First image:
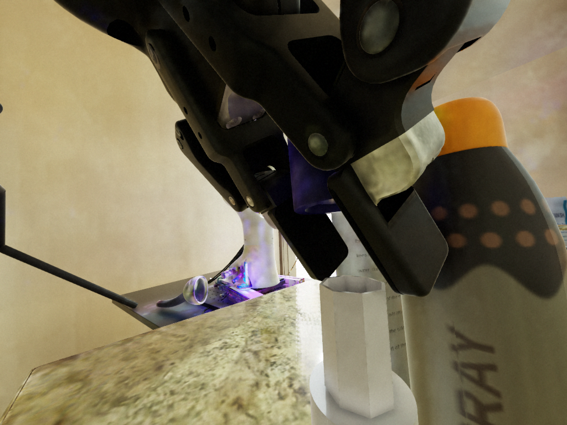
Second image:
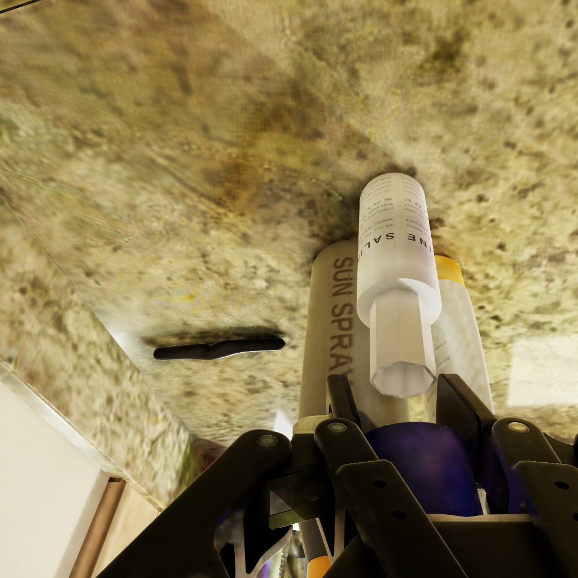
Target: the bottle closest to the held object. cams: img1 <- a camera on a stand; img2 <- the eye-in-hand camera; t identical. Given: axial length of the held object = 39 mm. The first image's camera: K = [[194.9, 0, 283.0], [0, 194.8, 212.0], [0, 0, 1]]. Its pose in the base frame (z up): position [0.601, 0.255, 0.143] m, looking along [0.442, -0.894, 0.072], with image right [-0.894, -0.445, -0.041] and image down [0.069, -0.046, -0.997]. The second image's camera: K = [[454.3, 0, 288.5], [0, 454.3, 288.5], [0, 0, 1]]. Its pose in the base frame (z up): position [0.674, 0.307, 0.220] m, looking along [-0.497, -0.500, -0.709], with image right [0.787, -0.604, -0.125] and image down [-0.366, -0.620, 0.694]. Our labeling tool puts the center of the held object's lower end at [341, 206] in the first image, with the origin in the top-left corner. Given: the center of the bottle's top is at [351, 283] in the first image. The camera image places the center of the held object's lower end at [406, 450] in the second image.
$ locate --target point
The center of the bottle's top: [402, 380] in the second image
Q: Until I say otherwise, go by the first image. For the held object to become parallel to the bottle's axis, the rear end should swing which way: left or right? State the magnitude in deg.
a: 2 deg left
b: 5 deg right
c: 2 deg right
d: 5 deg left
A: b
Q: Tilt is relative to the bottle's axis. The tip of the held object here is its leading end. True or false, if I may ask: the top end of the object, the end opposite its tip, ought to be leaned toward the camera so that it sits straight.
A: True
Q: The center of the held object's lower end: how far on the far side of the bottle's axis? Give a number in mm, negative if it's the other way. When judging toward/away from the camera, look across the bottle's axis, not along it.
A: -3.2
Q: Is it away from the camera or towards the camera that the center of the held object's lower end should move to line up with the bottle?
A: Away
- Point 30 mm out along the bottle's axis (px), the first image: [346, 203]
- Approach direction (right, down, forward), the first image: [0.04, 1.00, -0.07]
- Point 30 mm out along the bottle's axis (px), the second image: [407, 459]
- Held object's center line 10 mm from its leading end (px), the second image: [412, 481]
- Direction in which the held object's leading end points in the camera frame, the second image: [0.02, -0.69, 0.73]
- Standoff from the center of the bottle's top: 28.6 mm
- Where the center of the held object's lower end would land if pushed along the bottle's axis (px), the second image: [401, 374]
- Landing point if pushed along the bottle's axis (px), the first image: [346, 285]
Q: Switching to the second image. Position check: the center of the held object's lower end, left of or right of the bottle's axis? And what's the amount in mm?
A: 0.3 mm left
